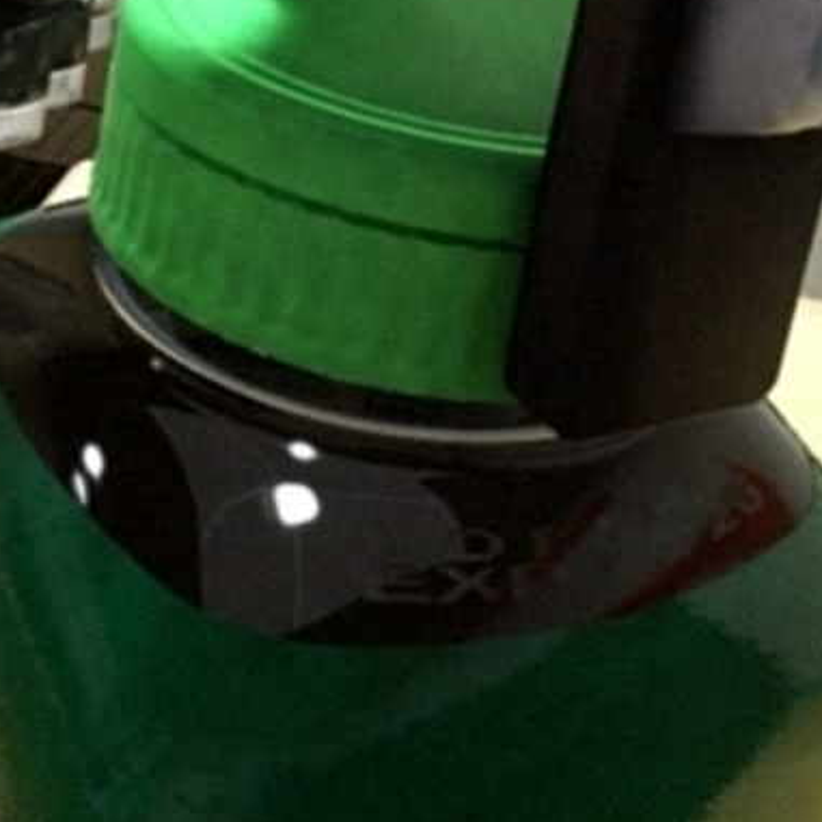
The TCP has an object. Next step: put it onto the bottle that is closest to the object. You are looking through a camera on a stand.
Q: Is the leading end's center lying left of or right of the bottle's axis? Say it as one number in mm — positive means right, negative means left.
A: 0.9
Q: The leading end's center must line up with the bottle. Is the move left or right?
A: Left
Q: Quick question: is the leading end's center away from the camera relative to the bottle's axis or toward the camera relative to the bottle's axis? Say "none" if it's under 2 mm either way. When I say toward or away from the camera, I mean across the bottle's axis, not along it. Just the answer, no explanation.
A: none
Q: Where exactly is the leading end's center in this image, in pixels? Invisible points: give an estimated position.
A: [427, 223]
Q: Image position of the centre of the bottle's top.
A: [413, 240]
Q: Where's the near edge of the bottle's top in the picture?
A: [378, 405]
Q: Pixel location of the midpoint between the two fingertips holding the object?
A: [417, 259]
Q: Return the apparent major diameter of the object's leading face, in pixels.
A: 666 px
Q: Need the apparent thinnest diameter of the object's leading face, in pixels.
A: 287 px
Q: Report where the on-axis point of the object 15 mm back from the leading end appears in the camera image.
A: [458, 69]
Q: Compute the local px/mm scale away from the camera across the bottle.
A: 4.8
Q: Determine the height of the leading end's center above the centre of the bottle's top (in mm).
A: 1.6 mm
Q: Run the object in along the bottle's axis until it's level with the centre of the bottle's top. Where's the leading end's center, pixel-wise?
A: [424, 239]
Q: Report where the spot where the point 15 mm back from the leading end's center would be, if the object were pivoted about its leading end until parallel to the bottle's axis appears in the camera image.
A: [458, 69]
